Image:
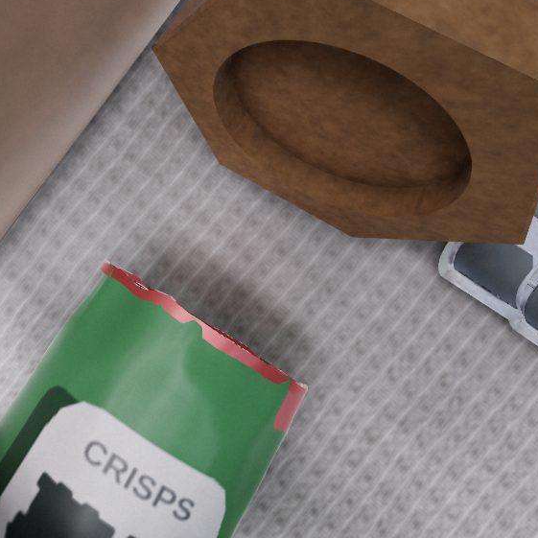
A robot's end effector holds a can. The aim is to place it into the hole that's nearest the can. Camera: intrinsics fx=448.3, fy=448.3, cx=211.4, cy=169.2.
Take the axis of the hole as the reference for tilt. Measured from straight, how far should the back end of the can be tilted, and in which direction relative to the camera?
6°, toward the camera
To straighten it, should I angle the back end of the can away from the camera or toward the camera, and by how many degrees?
Toward the camera, 6 degrees
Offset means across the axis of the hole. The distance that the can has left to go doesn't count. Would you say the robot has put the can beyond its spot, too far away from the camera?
Yes
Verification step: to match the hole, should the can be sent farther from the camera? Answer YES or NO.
NO
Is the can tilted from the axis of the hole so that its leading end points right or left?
Right
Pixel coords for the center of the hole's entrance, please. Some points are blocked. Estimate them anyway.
[326, 142]
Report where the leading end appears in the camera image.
[205, 317]
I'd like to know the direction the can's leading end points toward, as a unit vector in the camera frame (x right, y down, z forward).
[0.52, -0.81, 0.27]
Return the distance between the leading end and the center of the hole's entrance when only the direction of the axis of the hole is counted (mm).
51 mm
